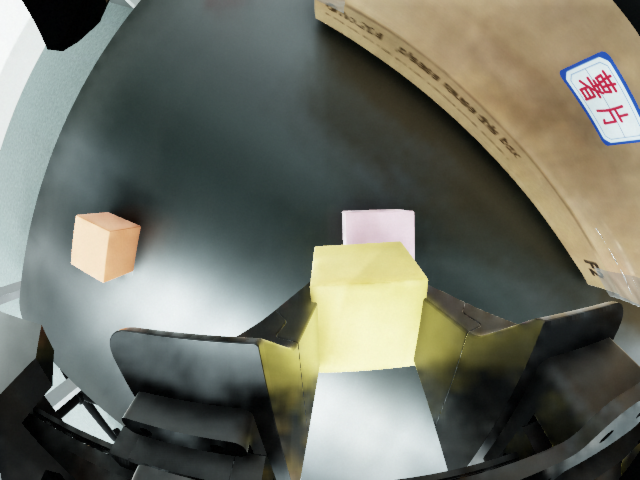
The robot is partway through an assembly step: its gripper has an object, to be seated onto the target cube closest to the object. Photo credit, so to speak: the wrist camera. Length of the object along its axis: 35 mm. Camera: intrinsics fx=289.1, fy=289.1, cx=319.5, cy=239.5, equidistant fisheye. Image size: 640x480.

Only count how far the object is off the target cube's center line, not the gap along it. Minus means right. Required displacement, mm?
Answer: -13 mm
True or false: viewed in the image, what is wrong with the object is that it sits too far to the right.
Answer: False
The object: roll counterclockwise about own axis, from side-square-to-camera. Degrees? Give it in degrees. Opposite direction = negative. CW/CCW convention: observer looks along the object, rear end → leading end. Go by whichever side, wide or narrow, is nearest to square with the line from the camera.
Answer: -10.2
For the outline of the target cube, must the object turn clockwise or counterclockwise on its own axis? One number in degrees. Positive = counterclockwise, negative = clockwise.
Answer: -1.1
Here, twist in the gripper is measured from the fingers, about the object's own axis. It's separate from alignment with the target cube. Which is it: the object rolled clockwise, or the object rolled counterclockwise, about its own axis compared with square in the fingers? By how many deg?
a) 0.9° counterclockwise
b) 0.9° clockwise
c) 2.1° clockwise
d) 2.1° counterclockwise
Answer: d
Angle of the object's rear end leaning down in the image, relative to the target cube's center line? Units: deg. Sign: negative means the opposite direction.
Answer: 10.9
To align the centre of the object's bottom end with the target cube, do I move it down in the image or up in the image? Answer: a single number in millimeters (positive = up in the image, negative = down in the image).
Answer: 11
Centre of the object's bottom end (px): [359, 282]
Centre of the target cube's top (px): [381, 247]
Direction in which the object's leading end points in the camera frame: [0.03, -0.31, 0.95]
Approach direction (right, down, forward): [0.02, -0.13, 0.99]
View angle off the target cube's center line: 14.0°
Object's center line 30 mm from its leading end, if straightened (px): [369, 307]
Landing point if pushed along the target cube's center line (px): [354, 269]
